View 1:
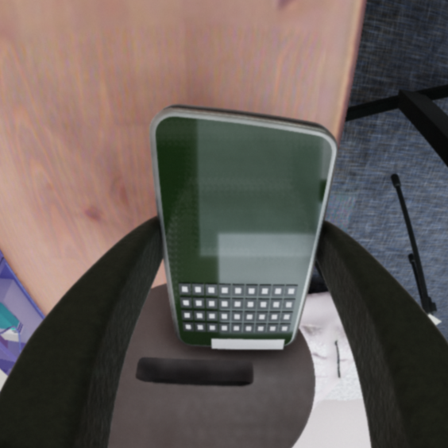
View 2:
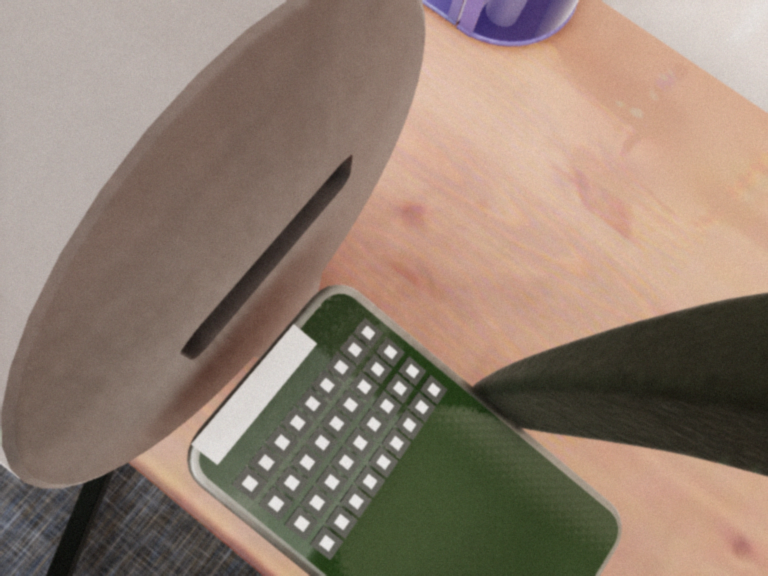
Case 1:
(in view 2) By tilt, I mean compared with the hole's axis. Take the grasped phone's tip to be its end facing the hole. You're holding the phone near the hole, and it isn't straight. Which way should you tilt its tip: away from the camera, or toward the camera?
away
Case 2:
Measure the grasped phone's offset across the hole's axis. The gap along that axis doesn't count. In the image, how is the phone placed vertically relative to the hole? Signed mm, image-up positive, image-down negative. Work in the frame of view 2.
-22.3 mm
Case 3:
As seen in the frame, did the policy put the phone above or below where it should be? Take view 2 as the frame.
Below
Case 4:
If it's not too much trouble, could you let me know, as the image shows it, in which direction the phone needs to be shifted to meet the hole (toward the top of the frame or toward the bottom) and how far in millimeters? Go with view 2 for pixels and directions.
Toward the top of the frame, 22.3 mm
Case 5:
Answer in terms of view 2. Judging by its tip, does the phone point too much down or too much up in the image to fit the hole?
up
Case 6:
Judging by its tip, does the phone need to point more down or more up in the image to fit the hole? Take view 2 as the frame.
down
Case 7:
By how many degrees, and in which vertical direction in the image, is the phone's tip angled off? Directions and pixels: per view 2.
3° up
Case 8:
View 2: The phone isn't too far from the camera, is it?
Yes, it is.
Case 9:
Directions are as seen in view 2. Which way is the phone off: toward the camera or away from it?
Away from the camera, 9.7 mm.
